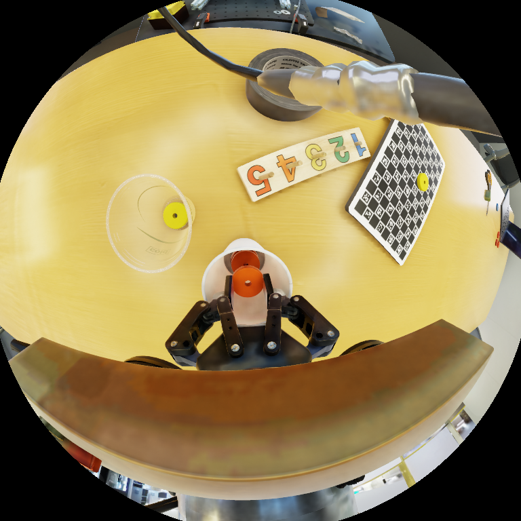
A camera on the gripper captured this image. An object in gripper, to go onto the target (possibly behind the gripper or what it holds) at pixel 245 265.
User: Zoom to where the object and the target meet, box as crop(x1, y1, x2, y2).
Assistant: crop(190, 240, 290, 340)
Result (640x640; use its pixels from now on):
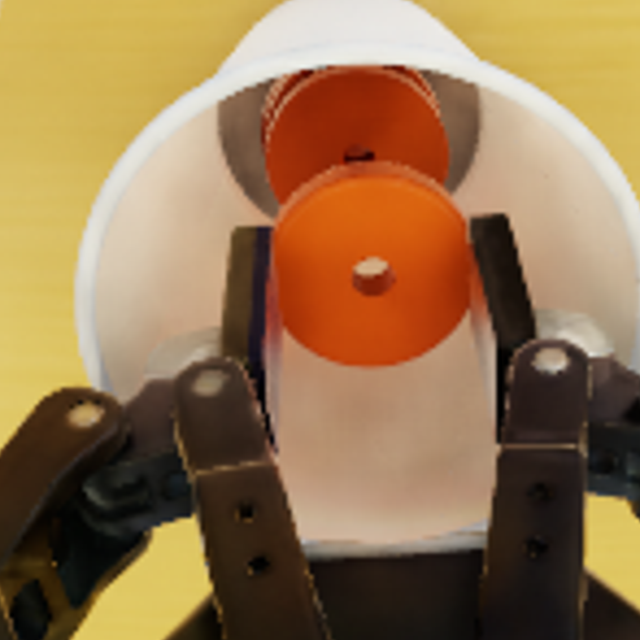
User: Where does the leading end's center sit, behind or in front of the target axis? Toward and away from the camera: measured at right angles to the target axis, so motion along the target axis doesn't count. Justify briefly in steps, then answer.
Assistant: Leading end at [369, 256], target at [358, 163]
Gap along the axis ≈ 31.0 mm
Pushed straight on, it lands at [362, 194]
Its miss has a component of 31.4 px away from the viewer
Scale that way ≈ 4.55 px/mm
Offset = 31.4 / 4.55 = 6.9 mm
Answer: behind
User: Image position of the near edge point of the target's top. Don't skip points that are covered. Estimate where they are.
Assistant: [348, 74]
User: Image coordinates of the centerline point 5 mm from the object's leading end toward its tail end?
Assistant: [371, 268]
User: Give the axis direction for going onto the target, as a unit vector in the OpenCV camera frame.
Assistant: [-0.11, -0.32, 0.94]
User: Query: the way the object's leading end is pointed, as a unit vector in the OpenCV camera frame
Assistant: [-0.13, -0.31, 0.94]
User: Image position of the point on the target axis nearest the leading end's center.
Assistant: [364, 222]
